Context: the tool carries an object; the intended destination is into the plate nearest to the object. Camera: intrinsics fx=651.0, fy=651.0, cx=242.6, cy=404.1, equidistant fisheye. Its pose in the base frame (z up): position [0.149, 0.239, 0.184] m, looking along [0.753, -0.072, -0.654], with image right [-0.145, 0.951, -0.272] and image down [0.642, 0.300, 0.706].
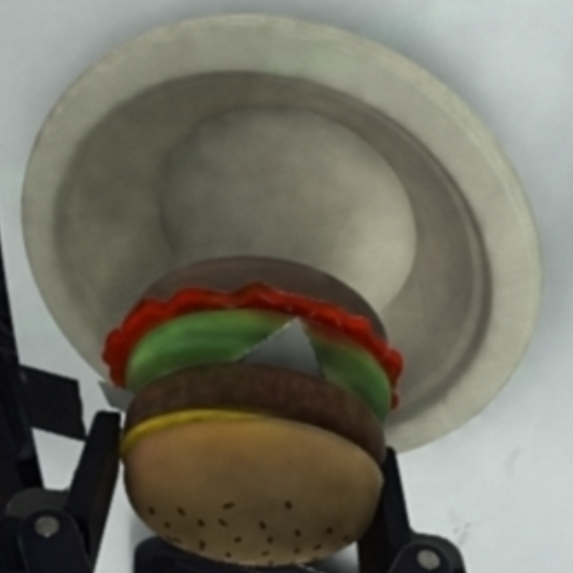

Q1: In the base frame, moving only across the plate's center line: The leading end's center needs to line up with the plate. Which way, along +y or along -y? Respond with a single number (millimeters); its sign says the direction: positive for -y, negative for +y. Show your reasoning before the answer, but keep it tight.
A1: Move right ≈ -3.2 mm, along [0.13, 0.99, 0.00]
Move farther from the camera ≈ -7.9 mm, along [0.99, -0.13, 0.00]
y: -3.2 × 0.99 + -7.9 × -0.13 = -2.1 mm
So: 2.1

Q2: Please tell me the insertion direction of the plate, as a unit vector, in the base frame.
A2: [0.00, 0.00, -1.00]

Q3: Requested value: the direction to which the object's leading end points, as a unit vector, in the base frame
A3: [-0.19, -0.20, -0.96]

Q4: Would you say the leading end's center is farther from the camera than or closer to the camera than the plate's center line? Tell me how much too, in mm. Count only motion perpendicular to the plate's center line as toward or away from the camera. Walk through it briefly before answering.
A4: Leading end at (257, 336), plate at (264, 289)
Gap along the axis ≈ 11.5 mm
Pushed straight in, it lands at (266, 312)
Its miss has a component of 20.4 px farther from the camera
Scale that way ≈ 2.58 px/mm
Offset = 20.4 / 2.58 = 7.9 mm
So: Farther, 7.9 mm

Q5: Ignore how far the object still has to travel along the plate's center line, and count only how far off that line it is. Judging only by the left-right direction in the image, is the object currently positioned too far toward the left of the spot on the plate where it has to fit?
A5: No

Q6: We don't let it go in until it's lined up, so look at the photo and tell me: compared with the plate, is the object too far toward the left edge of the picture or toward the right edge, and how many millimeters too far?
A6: Toward the right edge, 3.2 mm

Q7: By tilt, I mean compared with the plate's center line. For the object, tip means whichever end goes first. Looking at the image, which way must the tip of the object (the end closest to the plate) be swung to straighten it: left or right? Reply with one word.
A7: right

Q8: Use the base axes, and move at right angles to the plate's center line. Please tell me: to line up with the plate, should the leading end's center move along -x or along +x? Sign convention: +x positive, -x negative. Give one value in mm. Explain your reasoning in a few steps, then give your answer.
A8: Move right ≈ -3.2 mm, along [0.13, 0.99, 0.00]
Move farther from the camera ≈ -7.9 mm, along [0.99, -0.13, 0.00]
x: -3.2 × 0.13 + -7.9 × 0.99 = -8.2 mm
So: -8.2

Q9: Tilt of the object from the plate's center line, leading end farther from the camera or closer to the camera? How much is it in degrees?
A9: Closer, 9°

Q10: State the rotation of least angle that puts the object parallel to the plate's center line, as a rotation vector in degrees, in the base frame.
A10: [11, -11, 0]

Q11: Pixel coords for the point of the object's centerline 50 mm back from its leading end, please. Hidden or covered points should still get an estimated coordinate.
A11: (238, 498)

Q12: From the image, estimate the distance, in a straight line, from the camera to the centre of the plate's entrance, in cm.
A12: 19.1 cm

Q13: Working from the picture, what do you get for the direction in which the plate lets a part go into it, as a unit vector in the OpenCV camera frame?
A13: [0.27, -0.71, 0.65]

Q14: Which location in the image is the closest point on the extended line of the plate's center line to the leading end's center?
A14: (254, 313)
